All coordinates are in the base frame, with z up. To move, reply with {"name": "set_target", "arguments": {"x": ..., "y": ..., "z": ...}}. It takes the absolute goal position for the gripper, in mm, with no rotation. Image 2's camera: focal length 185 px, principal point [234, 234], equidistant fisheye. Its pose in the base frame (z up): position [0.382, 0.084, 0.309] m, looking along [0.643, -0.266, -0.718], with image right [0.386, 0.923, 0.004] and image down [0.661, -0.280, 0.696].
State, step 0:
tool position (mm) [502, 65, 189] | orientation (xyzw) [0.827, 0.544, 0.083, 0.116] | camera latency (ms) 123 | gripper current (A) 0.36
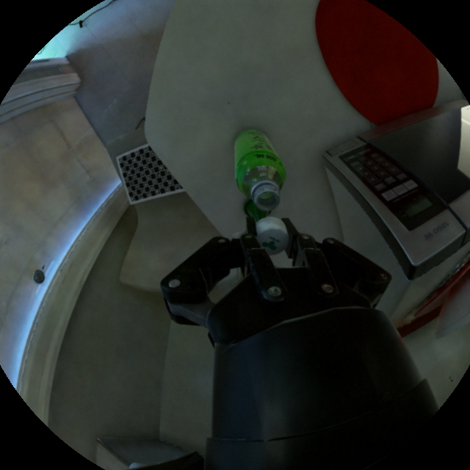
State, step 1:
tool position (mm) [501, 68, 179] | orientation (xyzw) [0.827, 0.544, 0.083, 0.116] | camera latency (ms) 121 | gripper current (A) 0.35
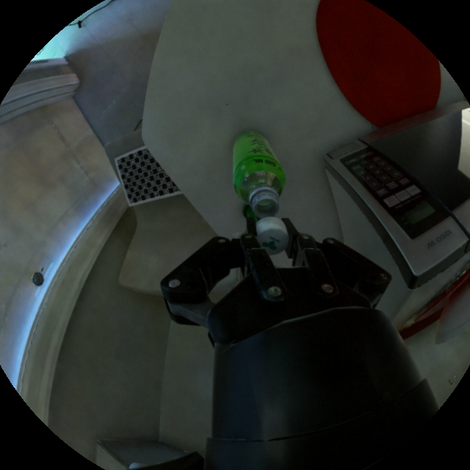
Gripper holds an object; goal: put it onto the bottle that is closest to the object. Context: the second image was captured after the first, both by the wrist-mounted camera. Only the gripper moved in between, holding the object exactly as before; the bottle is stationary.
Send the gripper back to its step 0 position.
{"name": "set_target", "arguments": {"x": 502, "y": 65, "z": 189}}
